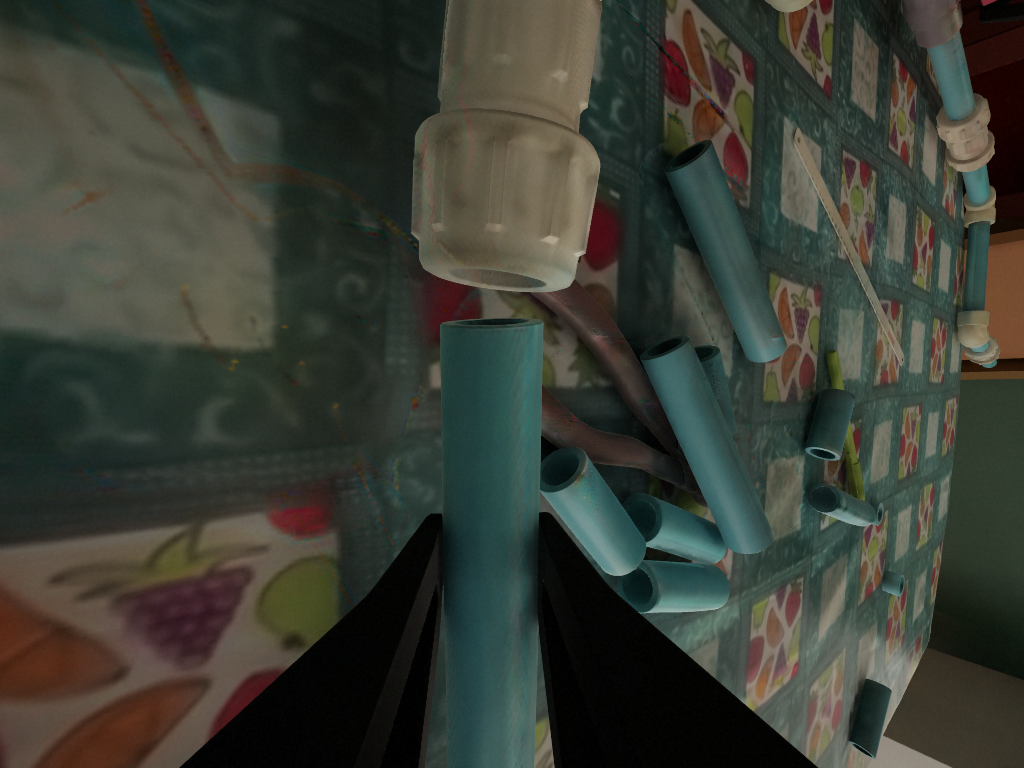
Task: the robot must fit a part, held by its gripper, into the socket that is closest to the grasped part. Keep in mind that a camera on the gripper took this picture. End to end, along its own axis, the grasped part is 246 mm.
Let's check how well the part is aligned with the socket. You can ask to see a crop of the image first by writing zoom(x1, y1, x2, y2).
zoom(100, 140, 690, 730)
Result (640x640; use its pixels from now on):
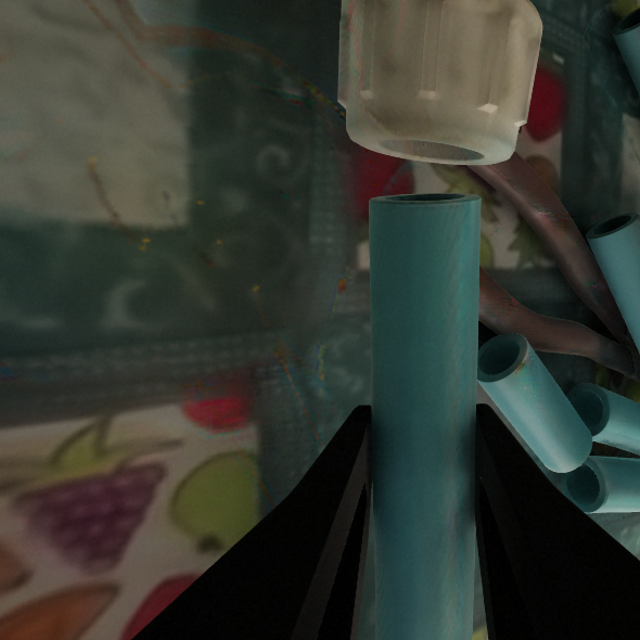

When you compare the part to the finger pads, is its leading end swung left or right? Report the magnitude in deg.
0°

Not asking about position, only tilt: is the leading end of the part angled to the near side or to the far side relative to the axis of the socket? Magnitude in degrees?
Near side, 7°

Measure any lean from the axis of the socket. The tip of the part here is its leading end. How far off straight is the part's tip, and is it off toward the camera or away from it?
7°, toward the camera

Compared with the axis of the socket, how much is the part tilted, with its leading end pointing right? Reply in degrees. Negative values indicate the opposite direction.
-6

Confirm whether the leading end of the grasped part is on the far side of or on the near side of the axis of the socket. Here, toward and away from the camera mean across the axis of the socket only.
Near side

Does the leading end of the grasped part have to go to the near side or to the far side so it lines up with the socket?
Far side
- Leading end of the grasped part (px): (425, 194)
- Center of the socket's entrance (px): (430, 151)
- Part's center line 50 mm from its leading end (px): (423, 439)
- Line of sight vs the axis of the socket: 81°
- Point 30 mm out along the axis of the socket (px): (415, 292)
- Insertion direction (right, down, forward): [0.11, -0.99, -0.05]
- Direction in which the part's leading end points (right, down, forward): [0.01, -0.98, -0.18]
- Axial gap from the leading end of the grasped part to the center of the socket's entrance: 10.0 mm
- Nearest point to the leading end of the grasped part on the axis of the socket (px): (425, 198)
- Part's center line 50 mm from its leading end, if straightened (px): (396, 454)
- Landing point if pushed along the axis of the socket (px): (431, 140)
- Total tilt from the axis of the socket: 9°
